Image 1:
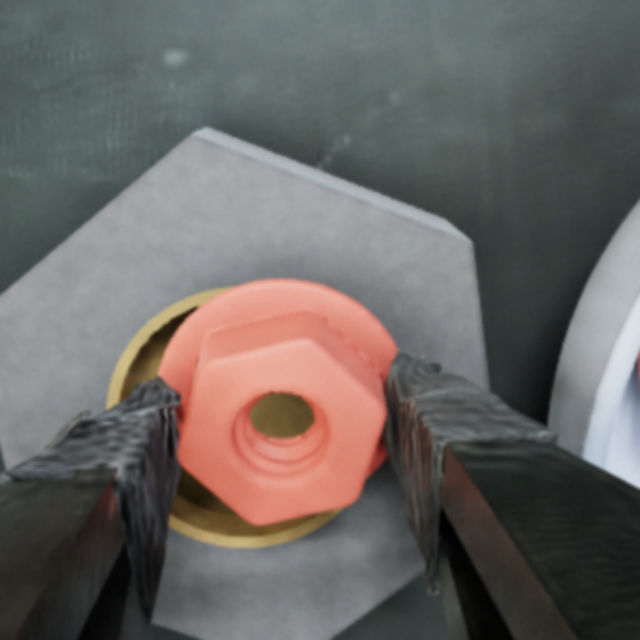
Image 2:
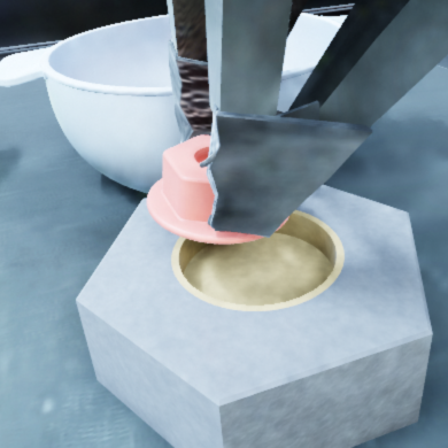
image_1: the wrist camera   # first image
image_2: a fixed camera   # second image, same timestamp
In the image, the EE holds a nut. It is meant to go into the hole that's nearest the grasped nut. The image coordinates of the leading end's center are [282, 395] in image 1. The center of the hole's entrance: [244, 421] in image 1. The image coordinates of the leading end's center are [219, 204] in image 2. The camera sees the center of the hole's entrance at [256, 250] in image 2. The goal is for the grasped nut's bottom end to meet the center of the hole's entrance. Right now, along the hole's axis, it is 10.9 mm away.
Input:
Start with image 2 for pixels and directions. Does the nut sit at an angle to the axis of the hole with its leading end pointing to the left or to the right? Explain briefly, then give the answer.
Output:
Leading end at [219, 204]
10 mm back along its center line: [221, 167]
If it were straight, that would be at [215, 167]
The difference has a component of 5.3 px to the right
At about 4.29 px/mm, that's 5.3 / 4.29 = 1.2 mm
Its back end leans asin(1.2 / 10) = 7° that way, so its leading end points to the left
Answer: Left
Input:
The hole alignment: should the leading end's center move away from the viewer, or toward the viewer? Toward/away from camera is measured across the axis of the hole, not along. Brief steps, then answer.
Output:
Image 2: leading end at [219, 204], hole at [256, 250]
Image 1: leading end at [282, 395], hole at [244, 421]
Let g be the gap along the axis, d the offset away from image 2's camera, and s the offset to the right in image 2
s ≈ -8.4 mm
In image 2 it looks 11.4 mm out along the axis: 0.8 g + 0.6 d + 0.03 s = 11.4
In image 1 it looks 4.7 mm across the axis (right is positive): 1.0 d = 4.7
Solving: g = 11.0 mm, d = 4.7 mm
Answer: Toward
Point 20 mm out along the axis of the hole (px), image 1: [237, 471]
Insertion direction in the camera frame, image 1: [-0.01, -0.25, 0.97]
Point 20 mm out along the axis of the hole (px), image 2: [253, 178]
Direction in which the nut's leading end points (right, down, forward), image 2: [-0.06, 0.89, 0.45]
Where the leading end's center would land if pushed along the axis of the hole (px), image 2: [222, 241]
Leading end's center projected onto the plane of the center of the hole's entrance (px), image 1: [282, 373]
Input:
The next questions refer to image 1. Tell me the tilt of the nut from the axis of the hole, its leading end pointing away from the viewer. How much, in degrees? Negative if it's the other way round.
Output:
-7
